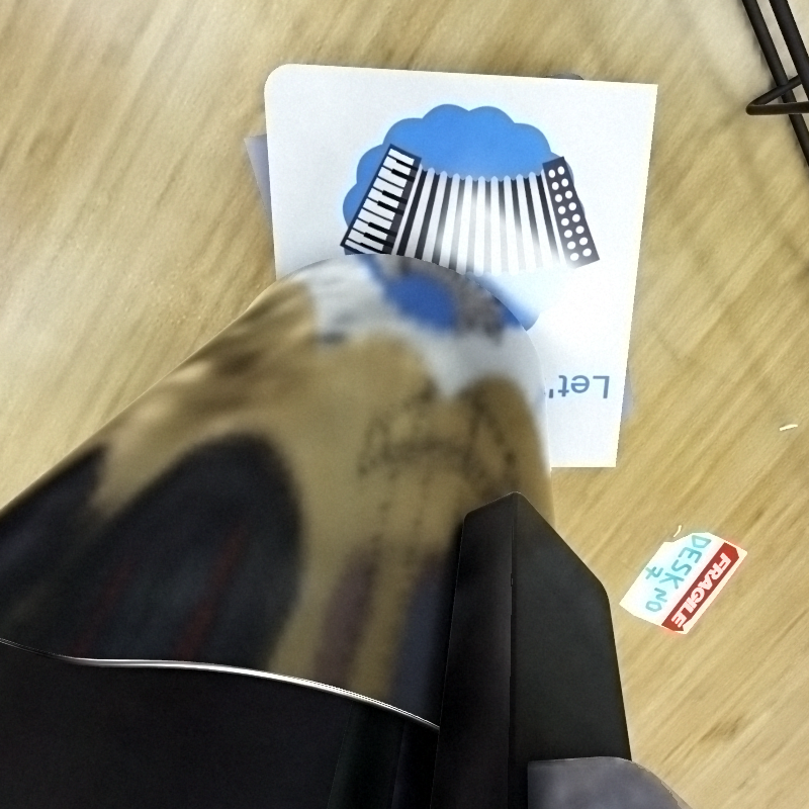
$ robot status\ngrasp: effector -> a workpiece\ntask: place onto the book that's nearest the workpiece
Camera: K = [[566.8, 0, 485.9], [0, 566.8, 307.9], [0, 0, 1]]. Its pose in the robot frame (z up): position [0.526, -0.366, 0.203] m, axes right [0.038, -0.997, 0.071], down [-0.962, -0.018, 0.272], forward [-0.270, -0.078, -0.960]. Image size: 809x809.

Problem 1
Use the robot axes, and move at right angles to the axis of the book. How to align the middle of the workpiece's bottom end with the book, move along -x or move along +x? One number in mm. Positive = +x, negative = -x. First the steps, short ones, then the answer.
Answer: Move right ≈ 14.9 mm, along [-0.09, -1.00, 0.00]
Move farther from the camera ≈ -26.6 mm, along [-1.00, 0.09, 0.00]
x: 14.9 × -0.09 + -26.6 × -1.0 = 25.3 mm
Answer: 25.3

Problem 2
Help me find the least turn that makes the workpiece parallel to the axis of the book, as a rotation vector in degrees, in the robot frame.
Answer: [6, 9, 0]

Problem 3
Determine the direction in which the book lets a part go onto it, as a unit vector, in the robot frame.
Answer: [0.00, 0.00, -1.00]

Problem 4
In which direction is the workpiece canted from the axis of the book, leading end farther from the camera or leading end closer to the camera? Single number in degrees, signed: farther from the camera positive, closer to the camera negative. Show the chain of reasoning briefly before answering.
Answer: Leading end at [386, 402]
50 mm back along its center line: [323, 581]
If it were straight, that would be at [355, 542]
The difference has a component of 44.7 px farther from the camera
At about 5.4 px/mm, that's 44.7 / 5.4 = 8.3 mm
Its tail end leans asin(8.3 / 50) = 10° that way, so its leading end points closer to the camera
Answer: -10

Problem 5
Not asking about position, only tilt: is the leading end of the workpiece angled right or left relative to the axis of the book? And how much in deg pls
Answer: 5 deg right

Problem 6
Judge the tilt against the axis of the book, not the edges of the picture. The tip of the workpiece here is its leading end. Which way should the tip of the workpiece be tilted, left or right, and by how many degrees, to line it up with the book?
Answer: Left, 5 degrees

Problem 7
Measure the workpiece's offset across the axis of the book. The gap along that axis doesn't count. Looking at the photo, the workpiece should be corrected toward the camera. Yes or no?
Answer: Yes

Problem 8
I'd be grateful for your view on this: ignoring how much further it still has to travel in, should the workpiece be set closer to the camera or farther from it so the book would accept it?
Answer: closer

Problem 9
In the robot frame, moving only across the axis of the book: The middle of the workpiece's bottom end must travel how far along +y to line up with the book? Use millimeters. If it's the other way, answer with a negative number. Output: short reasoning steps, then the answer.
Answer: Move right ≈ 14.9 mm, along [-0.09, -1.00, 0.00]
Move farther from the camera ≈ -26.6 mm, along [-1.00, 0.09, 0.00]
y: 14.9 × -1.0 + -26.6 × 0.09 = -17.3 mm
Answer: -17.3

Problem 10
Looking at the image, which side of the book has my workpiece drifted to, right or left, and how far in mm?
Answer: Left, 14.9 mm

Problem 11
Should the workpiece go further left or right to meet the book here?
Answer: right
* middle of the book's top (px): [460, 289]
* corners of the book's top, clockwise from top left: [260, 60], [660, 81], [617, 468], [286, 470]
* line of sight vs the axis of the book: 14 deg
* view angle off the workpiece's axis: 36 deg
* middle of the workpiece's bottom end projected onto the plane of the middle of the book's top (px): [391, 383]
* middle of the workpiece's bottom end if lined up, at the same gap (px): [461, 301]
